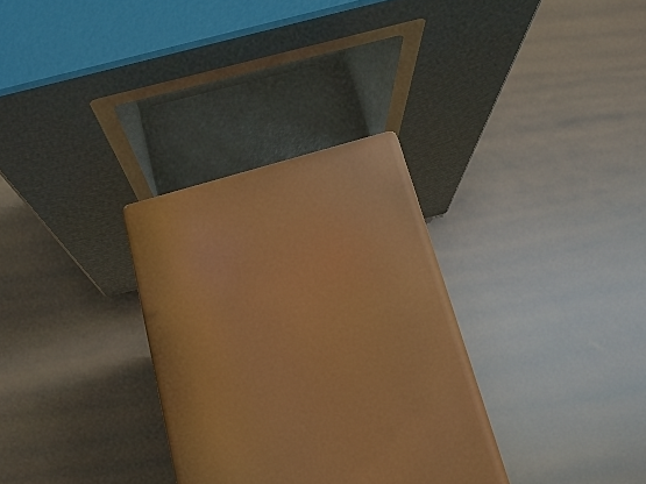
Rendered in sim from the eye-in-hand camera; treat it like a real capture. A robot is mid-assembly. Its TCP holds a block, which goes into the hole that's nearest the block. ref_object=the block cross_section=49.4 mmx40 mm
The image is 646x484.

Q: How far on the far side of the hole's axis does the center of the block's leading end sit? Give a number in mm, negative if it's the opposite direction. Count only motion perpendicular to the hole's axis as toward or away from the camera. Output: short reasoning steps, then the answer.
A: Leading end at (277, 214), hole at (265, 139)
Gap along the axis ≈ 12.2 mm
Pushed straight in, it lands at (259, 146)
Its miss has a component of 5.9 px away from the camera
Scale that way ≈ 2.22 px/mm
Offset = 5.9 / 2.22 = 2.7 mm
So: 2.7
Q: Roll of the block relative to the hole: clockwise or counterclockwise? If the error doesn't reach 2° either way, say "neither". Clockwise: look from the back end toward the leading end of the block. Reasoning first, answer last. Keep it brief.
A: Across its leading end, its midline runs from (161, 246) to (397, 181)
Matched to the hole, that would run from (158, 242) to (396, 185)
So it's rolled about 6° counterclockwise
So: Counterclockwise
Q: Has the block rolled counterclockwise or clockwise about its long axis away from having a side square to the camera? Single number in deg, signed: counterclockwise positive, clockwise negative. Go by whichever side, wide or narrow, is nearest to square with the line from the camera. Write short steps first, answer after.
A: Across its leading end, its midline runs from (161, 246) to (397, 181)
Square to the camera, that would run from (159, 244) to (397, 183)
So it's rolled about 3° counterclockwise
So: 3
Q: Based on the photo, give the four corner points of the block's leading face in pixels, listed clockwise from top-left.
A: (119, 203), (394, 126), (399, 221), (192, 277)
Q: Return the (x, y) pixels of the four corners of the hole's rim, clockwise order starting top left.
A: (112, 106), (404, 33), (378, 163), (162, 216)
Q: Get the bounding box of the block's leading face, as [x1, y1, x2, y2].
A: [119, 126, 399, 277]
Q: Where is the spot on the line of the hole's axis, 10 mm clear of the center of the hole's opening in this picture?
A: (280, 194)
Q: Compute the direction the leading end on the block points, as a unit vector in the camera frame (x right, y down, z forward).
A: [-0.22, -0.90, 0.38]
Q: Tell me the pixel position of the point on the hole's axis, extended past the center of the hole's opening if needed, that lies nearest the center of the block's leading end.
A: (283, 207)
